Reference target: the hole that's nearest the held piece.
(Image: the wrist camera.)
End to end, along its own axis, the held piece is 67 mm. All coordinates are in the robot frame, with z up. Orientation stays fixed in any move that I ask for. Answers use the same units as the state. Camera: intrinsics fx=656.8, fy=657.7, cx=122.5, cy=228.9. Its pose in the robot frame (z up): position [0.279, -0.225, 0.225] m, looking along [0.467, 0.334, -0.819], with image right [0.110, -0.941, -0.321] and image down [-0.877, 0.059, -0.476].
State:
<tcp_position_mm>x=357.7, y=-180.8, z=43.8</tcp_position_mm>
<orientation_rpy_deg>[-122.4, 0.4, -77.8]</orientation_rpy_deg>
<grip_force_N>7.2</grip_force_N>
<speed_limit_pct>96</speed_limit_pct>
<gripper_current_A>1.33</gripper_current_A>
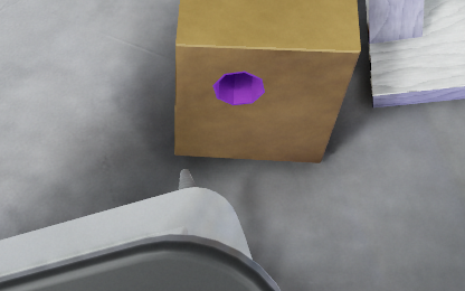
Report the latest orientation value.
[-122.4, 0.4, -77.8]
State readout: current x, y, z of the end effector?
x=357.7, y=-180.8, z=43.8
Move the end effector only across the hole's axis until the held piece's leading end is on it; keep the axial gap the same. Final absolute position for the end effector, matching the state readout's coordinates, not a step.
x=357.7, y=-199.8, z=50.3
